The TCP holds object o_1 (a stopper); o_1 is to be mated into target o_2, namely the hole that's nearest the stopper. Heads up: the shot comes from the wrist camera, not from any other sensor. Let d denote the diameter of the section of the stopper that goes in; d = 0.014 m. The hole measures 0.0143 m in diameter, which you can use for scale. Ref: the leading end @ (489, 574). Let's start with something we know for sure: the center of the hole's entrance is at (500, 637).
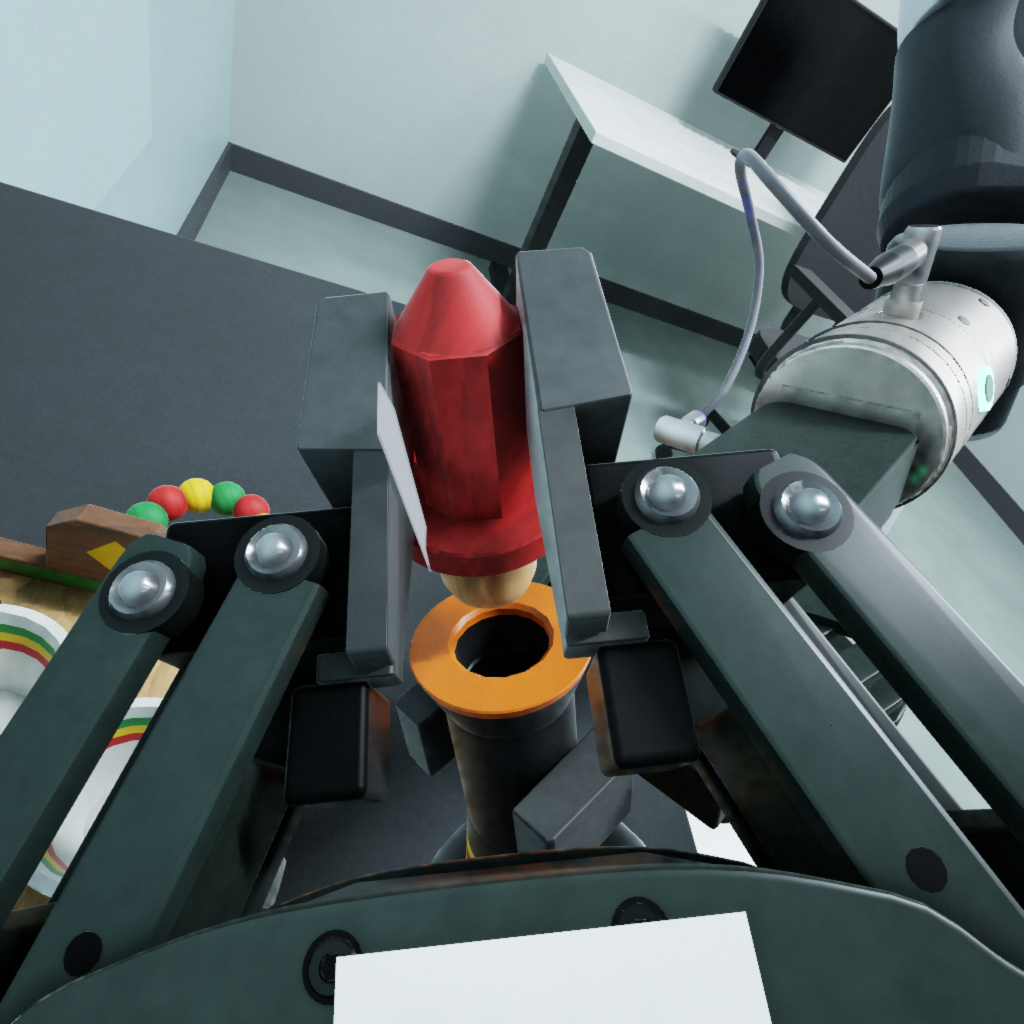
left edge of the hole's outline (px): (451, 644)
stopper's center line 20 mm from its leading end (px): (476, 472)
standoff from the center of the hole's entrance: 0.0089 m
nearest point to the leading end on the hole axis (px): (494, 590)
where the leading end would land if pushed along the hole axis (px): (496, 620)
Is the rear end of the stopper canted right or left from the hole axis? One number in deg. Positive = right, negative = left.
1
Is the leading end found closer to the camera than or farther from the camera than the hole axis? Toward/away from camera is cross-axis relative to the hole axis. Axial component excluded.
farther
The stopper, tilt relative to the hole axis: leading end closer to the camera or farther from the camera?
farther
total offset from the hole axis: 0.0039 m
